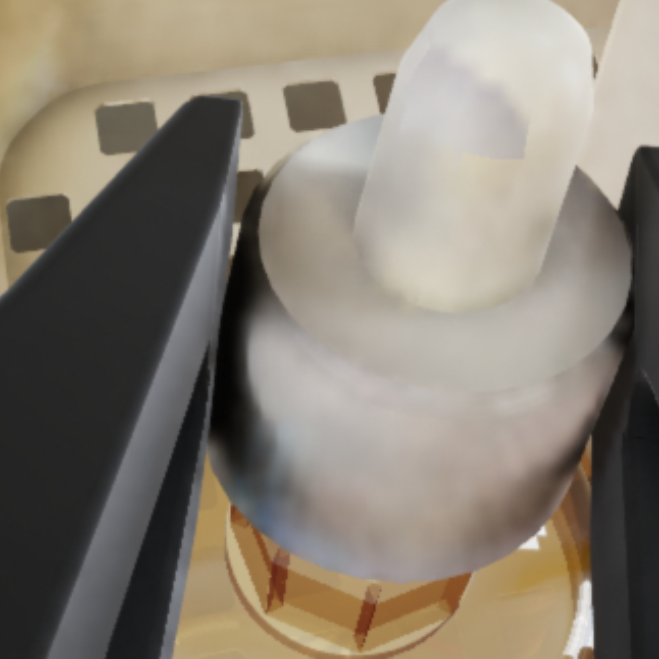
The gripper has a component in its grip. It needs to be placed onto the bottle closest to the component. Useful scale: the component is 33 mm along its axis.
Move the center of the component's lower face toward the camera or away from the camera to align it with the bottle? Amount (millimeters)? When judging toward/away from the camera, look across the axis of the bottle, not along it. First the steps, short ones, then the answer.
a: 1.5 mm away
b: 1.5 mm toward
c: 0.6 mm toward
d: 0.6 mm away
Lower end at [394, 416], bottle at [374, 465]
Gap along the axis ≈ 13.6 mm
Pushed straight on, it lands at [376, 487]
Its miss has a component of 20.5 px toward the camera
Scale that way ≈ 13.39 px/mm
Offset = 20.5 / 13.39 = 1.5 mm
So: a

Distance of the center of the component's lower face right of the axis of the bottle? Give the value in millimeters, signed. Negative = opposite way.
0.5

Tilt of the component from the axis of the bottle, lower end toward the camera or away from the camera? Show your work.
Lower end at [394, 416]
30 mm back along its center line: [466, 75]
If it were straight, that would be at [452, 192]
The difference has a component of 126.7 px away from the camera
At about 16.6 px/mm, that's 126.7 / 16.6 = 7.6 mm
Its top leans asin(7.6 / 30) = 15° that way, so its lower end points toward the camera
So: toward
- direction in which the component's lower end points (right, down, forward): [-0.20, 0.70, 0.69]
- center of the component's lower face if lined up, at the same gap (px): [392, 392]
